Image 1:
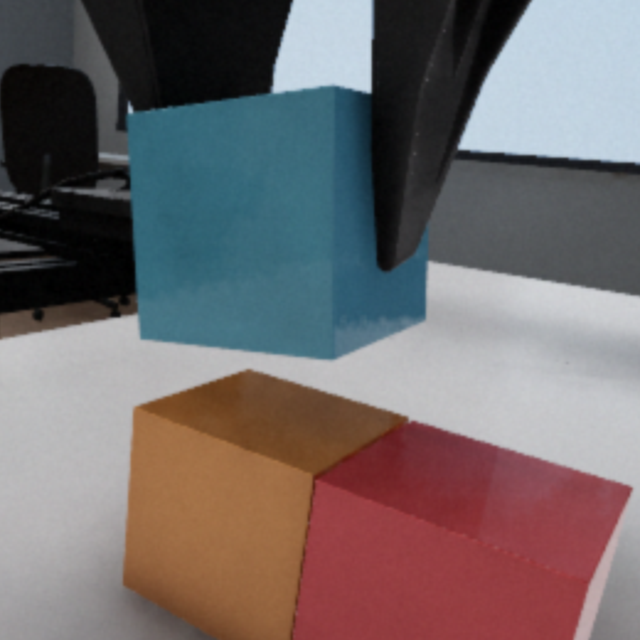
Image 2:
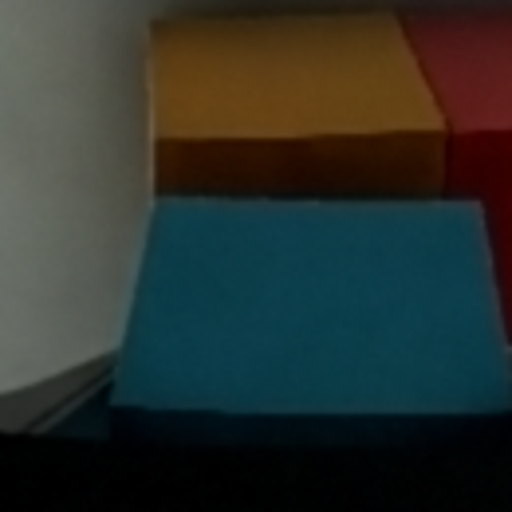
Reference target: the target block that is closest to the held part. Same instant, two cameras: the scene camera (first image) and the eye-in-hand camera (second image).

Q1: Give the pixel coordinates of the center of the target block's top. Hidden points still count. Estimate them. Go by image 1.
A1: (275, 411)
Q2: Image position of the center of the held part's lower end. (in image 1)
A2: (286, 330)
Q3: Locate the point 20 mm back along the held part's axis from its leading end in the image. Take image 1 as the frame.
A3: (285, 223)
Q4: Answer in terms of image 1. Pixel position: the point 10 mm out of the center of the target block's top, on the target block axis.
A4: (281, 363)
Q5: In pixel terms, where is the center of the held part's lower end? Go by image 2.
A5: (315, 323)
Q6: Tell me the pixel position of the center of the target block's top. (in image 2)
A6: (299, 255)
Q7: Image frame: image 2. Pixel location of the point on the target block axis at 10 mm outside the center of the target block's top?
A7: (308, 296)
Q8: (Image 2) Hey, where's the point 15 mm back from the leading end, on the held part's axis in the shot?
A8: (313, 397)
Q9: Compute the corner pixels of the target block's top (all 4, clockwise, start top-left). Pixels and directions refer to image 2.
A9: (150, 138), (450, 126), (431, 353), (157, 368)
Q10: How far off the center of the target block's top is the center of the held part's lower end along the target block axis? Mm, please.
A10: 16.6 mm
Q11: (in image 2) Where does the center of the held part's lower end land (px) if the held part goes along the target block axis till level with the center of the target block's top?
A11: (299, 254)
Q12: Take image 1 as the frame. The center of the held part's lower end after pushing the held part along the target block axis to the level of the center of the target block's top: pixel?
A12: (276, 411)
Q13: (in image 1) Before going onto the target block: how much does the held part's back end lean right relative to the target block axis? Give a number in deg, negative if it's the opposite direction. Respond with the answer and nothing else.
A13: -8
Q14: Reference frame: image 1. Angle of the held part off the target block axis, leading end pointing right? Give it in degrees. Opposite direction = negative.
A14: 8
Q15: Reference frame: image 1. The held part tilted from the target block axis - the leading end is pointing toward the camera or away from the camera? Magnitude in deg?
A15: 3° toward
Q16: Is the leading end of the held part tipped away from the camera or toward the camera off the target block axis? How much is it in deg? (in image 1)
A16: 3° toward
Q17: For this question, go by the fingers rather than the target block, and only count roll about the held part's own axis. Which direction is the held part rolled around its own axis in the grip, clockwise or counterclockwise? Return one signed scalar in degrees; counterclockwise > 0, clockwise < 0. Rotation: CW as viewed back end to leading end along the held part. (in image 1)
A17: 0
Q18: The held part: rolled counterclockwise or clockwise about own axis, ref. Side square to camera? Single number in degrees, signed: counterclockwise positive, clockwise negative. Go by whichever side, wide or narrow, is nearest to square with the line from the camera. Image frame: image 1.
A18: -30
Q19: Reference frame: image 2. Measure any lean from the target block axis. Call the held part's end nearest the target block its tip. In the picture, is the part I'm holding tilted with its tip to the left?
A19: No
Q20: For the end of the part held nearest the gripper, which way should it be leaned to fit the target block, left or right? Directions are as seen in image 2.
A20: right
